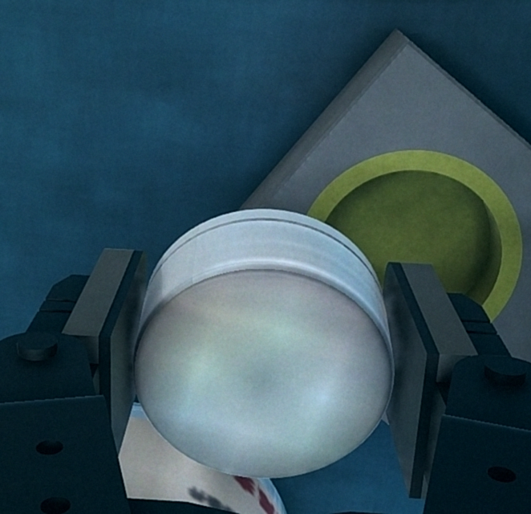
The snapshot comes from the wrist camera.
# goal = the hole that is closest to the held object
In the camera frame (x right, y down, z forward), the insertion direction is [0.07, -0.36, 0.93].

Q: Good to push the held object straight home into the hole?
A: Not yet. Tilt the held object's tail end 2° right and 8° toward the camera, pivoting on its leading end. Move the held object 29.4 mm right and 16.7 mm away from the camera. Then push it straight in.
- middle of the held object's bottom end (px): (263, 316)
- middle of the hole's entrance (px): (407, 259)
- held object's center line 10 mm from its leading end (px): (262, 349)
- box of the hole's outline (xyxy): [315, 170, 501, 341]
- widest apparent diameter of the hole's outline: 188 px
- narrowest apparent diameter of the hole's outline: 170 px

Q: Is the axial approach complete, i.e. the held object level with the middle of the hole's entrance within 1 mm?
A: no
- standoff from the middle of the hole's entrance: 53.6 mm
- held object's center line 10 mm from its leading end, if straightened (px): (262, 342)
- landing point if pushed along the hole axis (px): (264, 217)
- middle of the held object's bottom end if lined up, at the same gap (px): (451, 370)
